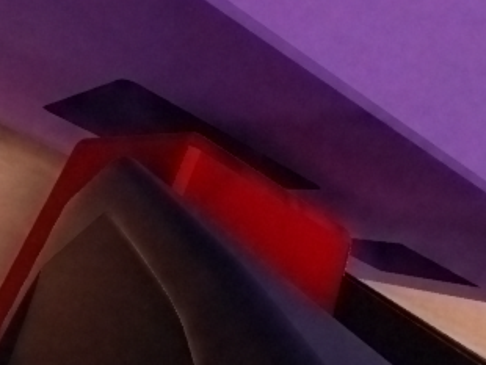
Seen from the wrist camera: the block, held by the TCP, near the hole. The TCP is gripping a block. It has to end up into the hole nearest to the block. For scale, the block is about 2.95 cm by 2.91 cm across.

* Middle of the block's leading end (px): [211, 180]
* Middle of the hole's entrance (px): [172, 145]
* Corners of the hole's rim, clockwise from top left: [40, 107], [125, 76], [325, 189], [200, 187]
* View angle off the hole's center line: 76°
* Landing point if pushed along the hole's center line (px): [218, 159]
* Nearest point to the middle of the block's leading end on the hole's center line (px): [164, 166]
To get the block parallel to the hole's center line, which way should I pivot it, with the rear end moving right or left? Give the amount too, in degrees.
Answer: 1° right
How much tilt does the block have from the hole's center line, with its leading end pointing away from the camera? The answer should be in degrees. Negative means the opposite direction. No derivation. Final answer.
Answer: 1
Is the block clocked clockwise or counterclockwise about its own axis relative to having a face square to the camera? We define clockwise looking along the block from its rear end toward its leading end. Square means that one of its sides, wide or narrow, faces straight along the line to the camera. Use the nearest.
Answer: Clockwise
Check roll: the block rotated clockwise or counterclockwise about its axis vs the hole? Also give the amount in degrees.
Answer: 5° clockwise
